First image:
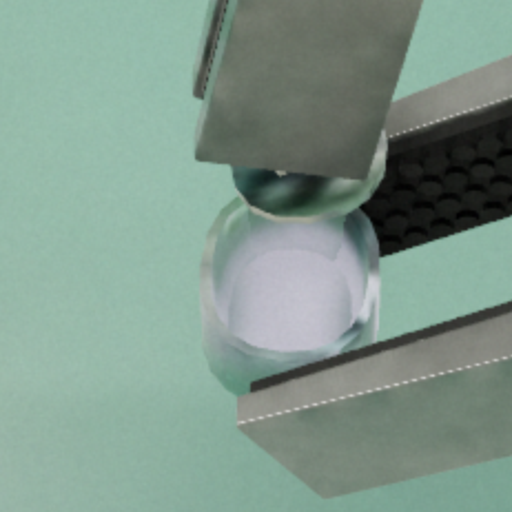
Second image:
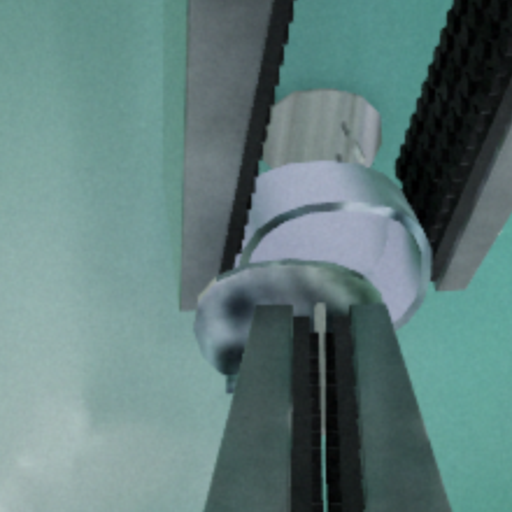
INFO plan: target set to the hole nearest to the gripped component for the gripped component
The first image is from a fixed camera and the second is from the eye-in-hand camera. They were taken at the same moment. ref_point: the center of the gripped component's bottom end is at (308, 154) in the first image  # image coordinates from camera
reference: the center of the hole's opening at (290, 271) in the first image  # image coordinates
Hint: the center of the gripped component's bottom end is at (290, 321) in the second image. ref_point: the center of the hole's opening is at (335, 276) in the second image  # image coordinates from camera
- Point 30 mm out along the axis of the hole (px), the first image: (292, 139)
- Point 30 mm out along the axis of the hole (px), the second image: (388, 403)
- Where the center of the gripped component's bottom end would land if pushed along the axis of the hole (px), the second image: (271, 267)
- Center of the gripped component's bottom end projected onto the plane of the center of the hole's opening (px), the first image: (307, 214)
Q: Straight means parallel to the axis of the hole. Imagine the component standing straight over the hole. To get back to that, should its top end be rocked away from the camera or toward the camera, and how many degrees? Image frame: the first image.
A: Toward the camera, 10.7 degrees.
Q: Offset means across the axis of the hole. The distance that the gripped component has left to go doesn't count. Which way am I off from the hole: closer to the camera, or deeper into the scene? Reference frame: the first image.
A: Deeper into the scene.
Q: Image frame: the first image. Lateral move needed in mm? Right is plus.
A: -2.1 mm
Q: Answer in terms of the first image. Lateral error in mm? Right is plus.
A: 2.1 mm
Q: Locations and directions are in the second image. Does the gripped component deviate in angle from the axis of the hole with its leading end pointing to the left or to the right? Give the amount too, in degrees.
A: 12.9 degrees right
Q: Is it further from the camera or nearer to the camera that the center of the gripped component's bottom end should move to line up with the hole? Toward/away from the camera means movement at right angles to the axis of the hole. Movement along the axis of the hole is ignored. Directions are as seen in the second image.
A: Further
